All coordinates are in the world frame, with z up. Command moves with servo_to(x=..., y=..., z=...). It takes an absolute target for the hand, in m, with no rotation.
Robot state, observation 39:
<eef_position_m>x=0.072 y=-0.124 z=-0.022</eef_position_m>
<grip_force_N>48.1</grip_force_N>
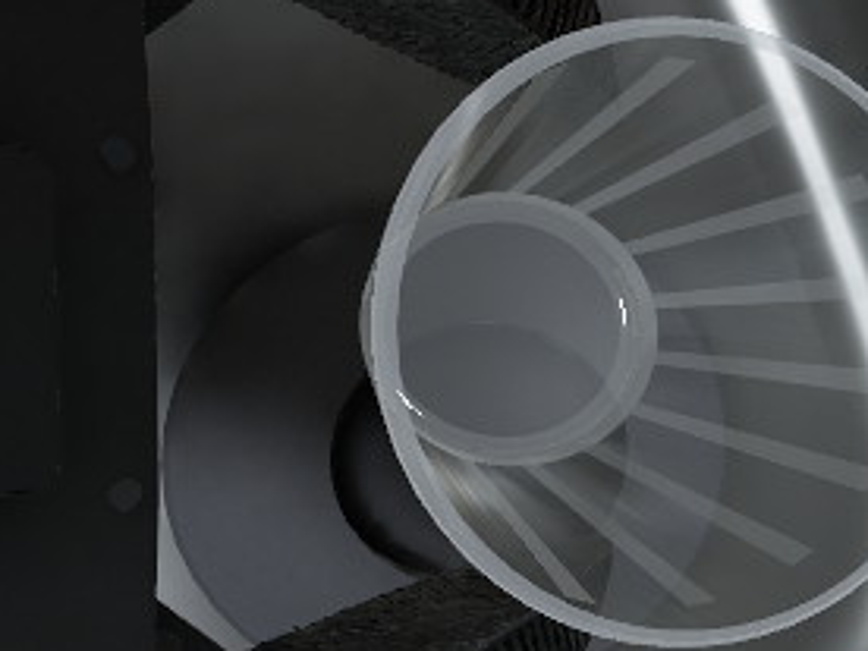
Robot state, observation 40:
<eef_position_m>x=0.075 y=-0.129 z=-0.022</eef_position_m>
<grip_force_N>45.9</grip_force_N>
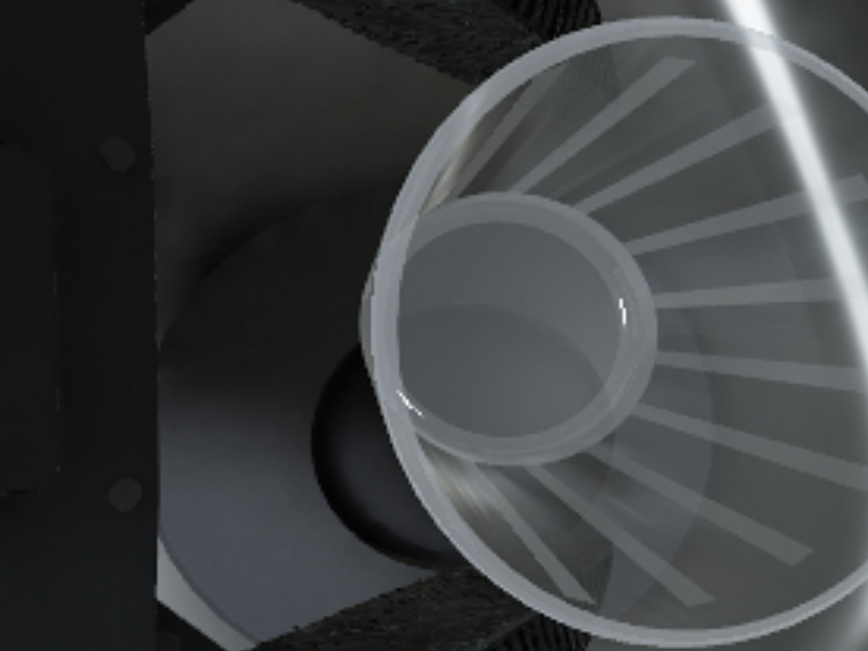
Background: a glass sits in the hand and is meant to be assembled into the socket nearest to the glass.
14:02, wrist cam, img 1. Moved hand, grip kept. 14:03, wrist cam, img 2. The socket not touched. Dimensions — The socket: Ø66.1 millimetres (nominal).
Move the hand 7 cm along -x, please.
servo_to(x=0.005, y=-0.129, z=-0.022)
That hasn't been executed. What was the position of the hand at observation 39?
x=0.072 y=-0.124 z=-0.022
